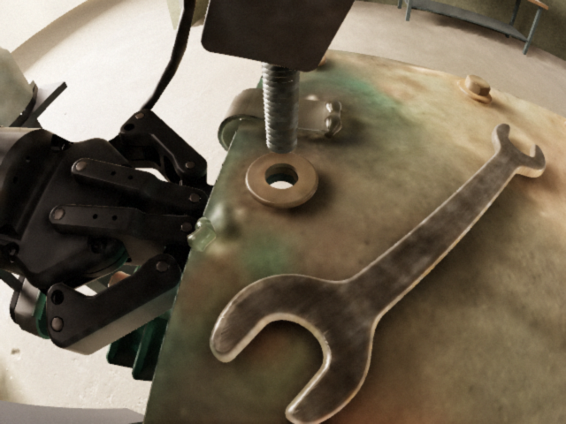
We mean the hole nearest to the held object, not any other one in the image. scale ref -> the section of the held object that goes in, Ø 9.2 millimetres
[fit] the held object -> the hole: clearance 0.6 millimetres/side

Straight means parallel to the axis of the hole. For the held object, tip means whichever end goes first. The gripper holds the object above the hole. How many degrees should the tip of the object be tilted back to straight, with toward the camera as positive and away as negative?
+6°
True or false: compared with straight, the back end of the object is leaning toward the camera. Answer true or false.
true
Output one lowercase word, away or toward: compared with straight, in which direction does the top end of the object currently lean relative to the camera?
toward
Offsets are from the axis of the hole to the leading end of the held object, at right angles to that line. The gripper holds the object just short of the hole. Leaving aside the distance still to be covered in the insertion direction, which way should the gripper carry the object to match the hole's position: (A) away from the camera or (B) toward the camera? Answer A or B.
B
